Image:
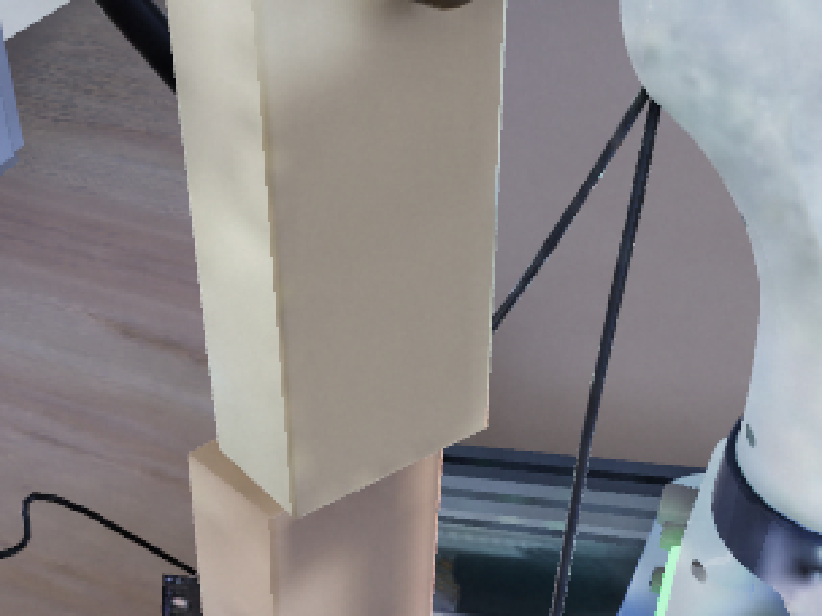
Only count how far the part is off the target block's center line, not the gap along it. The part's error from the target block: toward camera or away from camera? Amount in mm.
Toward camera, 3.6 mm.

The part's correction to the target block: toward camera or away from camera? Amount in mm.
Away from camera, 3.6 mm.

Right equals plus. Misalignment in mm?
3.9 mm

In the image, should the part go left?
Yes

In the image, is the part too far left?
No

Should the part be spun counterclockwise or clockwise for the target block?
Counterclockwise
